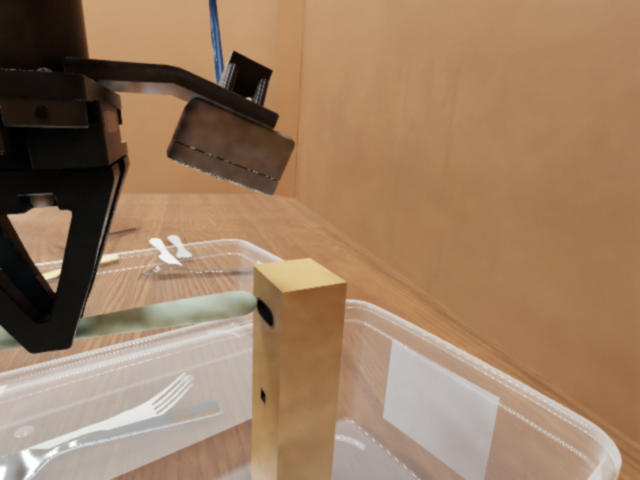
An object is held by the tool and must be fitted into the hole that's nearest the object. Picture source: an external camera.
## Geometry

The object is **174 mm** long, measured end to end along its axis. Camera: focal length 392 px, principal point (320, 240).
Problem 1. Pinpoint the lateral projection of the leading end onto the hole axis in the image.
(259, 313)
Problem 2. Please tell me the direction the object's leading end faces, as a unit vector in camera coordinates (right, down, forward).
[0.87, -0.08, 0.49]
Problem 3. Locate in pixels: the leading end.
(255, 300)
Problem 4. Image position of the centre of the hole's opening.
(264, 312)
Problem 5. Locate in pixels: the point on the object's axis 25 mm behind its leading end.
(208, 307)
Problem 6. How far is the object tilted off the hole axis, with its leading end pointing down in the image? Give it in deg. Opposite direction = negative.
0
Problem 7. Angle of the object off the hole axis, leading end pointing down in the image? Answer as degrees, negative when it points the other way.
0
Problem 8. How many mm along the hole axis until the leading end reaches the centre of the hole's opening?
3 mm
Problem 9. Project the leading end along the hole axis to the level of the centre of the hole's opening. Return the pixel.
(261, 299)
